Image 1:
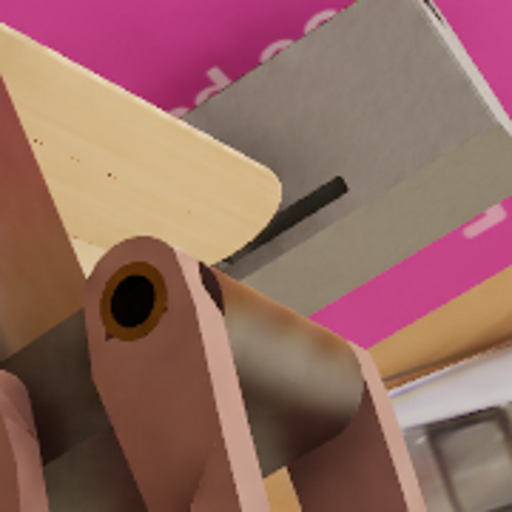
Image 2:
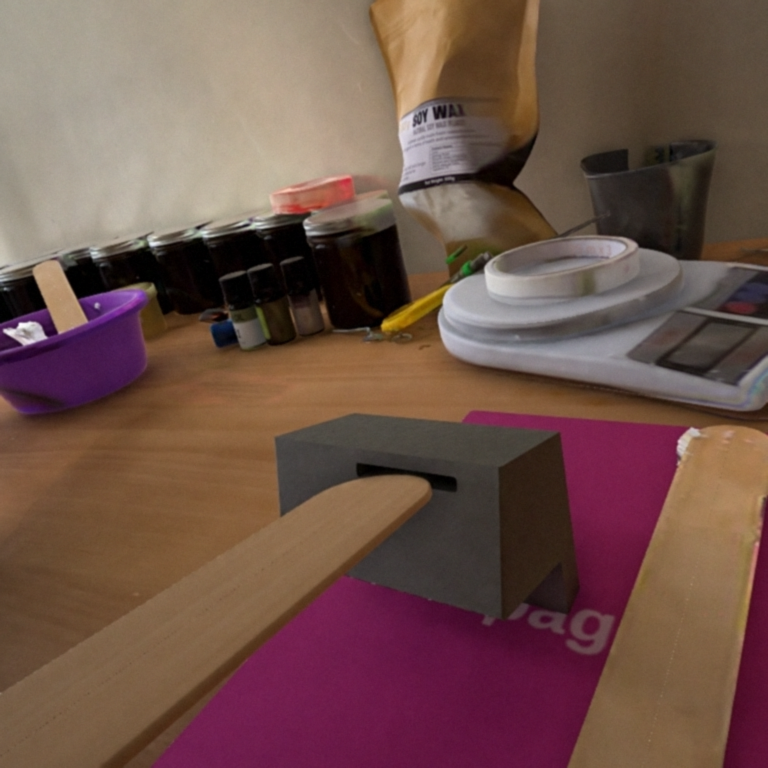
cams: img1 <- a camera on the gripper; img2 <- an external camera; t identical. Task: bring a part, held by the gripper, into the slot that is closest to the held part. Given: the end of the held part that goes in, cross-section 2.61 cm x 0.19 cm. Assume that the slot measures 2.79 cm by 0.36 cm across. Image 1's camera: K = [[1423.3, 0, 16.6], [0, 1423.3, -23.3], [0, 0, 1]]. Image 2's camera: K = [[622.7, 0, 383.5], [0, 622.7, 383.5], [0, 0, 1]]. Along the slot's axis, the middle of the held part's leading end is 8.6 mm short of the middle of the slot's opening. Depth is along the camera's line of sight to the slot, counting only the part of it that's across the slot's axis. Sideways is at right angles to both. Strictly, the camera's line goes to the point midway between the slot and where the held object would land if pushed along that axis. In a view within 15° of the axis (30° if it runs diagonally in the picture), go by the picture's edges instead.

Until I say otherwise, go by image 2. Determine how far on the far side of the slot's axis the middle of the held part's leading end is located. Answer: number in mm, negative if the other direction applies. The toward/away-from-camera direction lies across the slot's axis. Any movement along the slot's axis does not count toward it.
-5
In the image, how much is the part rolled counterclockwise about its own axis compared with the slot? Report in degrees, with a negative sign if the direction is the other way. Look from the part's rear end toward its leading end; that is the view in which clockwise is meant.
6.6
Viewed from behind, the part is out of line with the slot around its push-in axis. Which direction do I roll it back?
Clockwise
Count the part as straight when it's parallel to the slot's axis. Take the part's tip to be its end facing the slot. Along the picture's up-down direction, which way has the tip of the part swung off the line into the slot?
Upward
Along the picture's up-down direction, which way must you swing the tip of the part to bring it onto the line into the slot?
Downward
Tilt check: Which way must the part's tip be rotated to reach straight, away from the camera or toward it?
The tip must be rotated 2.4° toward the camera.
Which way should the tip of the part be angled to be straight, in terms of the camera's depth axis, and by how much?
Toward the camera, 2.4°
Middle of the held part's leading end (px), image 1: [249, 237]
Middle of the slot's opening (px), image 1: [280, 223]
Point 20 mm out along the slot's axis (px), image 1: [236, 196]
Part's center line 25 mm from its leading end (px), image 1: [175, 202]
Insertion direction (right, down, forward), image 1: [0.51, 0.36, 0.78]
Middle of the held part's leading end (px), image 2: [397, 477]
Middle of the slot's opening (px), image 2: [403, 476]
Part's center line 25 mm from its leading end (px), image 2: [331, 524]
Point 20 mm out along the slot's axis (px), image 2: [350, 502]
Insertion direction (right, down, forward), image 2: [0.57, -0.15, 0.81]
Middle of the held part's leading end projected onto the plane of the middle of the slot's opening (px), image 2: [418, 467]
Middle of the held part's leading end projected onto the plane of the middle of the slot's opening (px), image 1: [267, 247]
